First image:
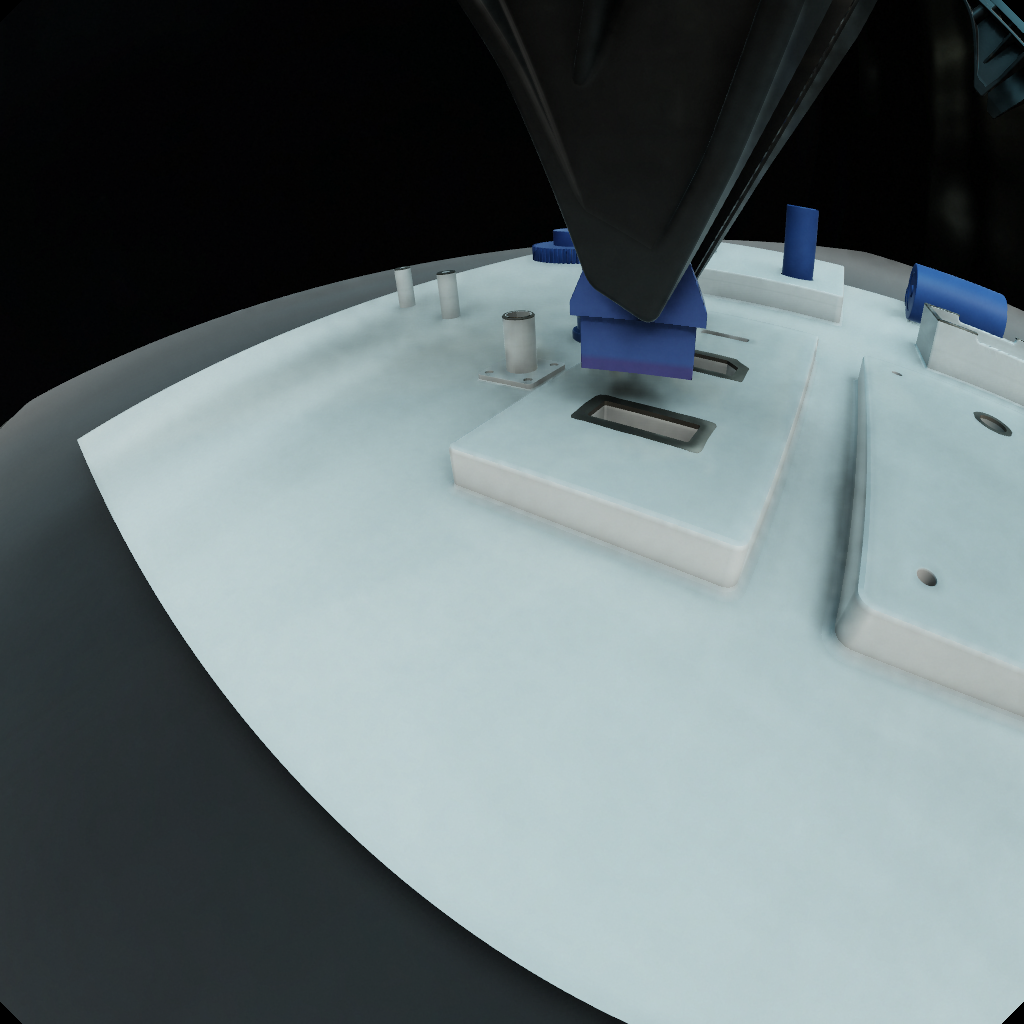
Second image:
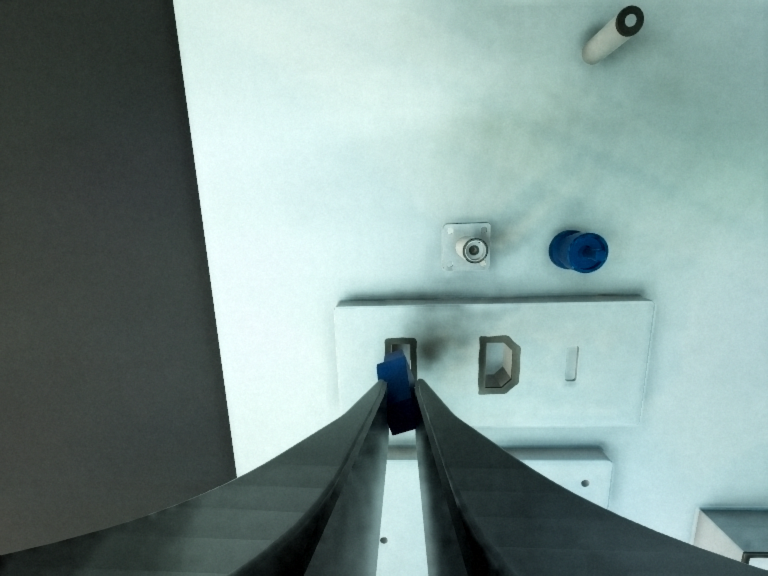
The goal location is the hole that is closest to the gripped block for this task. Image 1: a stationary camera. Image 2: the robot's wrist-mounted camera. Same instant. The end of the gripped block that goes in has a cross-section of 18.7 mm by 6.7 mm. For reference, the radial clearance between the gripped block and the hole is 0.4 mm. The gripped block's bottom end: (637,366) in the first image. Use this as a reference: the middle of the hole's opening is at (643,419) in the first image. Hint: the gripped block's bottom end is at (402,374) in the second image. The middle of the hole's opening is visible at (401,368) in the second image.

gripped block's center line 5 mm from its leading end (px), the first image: (639,339)
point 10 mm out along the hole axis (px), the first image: (647,367)
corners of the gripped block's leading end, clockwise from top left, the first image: (587,355), (691,366), (692,380), (580,368)
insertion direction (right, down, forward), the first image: [0.07, 0.79, 0.61]
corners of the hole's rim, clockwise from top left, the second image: (390,344), (410,343), (411,391), (392,391)
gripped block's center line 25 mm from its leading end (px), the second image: (402,415)
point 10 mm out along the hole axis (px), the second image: (401,380)
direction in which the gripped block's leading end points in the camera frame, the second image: [0.06, -0.22, 0.97]
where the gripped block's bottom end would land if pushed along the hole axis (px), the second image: (402,363)
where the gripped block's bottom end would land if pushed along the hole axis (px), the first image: (635,416)
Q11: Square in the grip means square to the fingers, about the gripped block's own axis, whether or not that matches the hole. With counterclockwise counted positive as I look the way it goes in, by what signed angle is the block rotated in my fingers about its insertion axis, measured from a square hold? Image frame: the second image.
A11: 19°
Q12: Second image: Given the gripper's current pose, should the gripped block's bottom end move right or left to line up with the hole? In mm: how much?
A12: left, 0.5 mm
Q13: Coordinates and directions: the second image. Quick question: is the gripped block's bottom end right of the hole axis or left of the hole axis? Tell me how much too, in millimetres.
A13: right, 0.5 mm
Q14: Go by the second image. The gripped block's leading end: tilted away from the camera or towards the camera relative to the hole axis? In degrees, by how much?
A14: towards, 1 deg
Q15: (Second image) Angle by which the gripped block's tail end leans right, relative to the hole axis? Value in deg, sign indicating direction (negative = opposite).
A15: -1
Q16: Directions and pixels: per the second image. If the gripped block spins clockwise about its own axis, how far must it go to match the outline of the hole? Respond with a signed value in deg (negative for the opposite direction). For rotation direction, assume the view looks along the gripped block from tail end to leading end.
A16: 19
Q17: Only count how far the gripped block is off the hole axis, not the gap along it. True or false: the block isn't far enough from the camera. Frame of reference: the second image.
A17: True
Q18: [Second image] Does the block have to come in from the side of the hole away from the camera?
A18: No
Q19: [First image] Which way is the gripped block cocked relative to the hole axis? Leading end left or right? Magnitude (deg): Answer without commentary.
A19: left, 1 deg
